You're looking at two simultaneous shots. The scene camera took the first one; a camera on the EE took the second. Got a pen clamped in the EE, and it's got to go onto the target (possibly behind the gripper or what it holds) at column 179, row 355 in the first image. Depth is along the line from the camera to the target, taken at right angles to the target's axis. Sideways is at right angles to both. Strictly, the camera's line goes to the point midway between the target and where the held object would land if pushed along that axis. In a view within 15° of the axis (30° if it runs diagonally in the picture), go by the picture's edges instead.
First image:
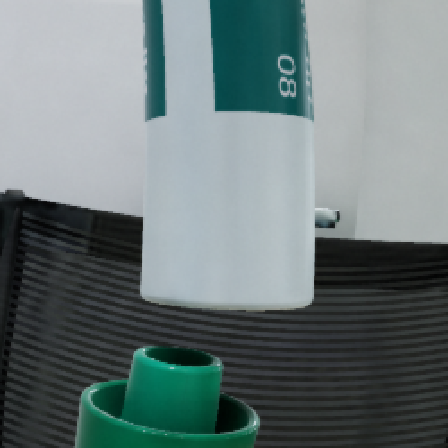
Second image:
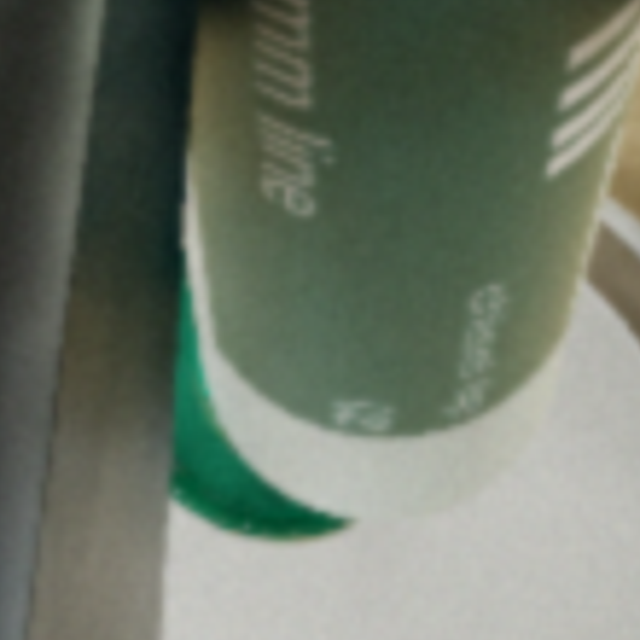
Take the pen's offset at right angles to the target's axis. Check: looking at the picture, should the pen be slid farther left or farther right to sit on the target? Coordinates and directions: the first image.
Farther left
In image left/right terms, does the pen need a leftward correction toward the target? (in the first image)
Yes
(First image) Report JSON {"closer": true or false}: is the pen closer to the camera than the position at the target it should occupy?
{"closer": false}
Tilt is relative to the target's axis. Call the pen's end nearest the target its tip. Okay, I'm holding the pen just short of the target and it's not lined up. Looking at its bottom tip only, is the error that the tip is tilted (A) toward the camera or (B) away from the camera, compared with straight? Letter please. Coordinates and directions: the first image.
A
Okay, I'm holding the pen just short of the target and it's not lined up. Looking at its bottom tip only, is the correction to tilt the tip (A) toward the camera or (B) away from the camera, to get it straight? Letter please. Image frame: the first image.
B
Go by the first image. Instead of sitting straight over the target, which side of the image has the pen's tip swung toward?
Right
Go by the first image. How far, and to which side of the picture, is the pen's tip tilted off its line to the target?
5° to the right
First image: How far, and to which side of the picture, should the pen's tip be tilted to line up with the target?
5° to the left
